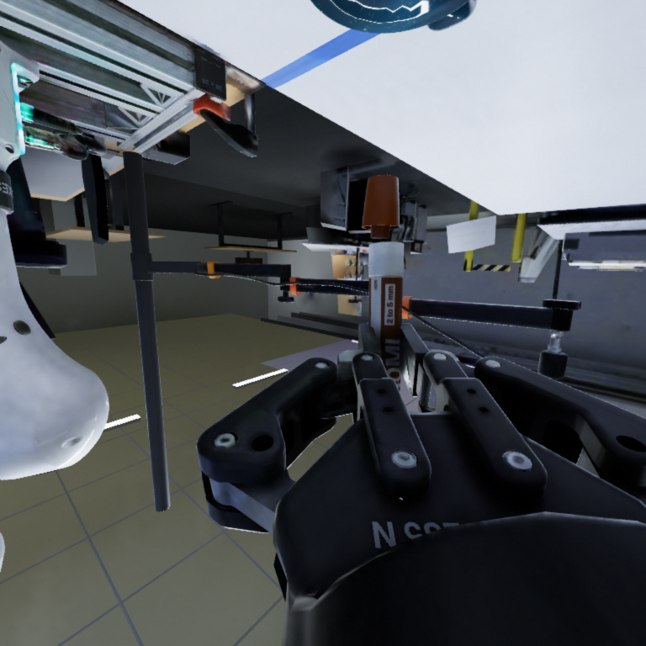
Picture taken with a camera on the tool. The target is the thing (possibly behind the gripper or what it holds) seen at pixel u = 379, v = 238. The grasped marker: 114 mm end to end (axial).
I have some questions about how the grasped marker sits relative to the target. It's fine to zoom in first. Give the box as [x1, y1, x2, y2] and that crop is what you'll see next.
[340, 210, 440, 310]
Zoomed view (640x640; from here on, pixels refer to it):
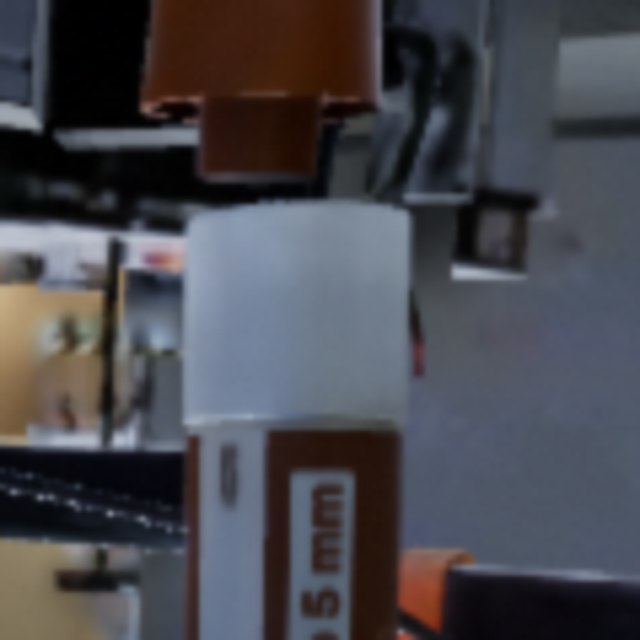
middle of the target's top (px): (256, 178)
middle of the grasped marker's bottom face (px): (297, 218)
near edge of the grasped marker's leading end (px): (298, 200)
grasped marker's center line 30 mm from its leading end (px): (291, 589)
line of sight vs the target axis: 85.1 deg
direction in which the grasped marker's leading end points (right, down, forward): [0.00, -1.00, -0.09]
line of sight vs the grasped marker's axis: 81.4 deg
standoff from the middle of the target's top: 3 mm
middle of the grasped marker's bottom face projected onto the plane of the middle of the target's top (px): (298, 184)
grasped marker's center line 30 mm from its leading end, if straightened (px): (277, 587)
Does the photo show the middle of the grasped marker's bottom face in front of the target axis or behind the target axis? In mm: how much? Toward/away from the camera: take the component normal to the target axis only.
Unclear from this view: probably between 2 mm in front and 18 mm behind. I'd look again from closer, or from another side.
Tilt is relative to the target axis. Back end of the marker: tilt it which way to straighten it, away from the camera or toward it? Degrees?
Away from the camera, 4.7°
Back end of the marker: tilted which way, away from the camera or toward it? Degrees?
Toward the camera, 4.7°
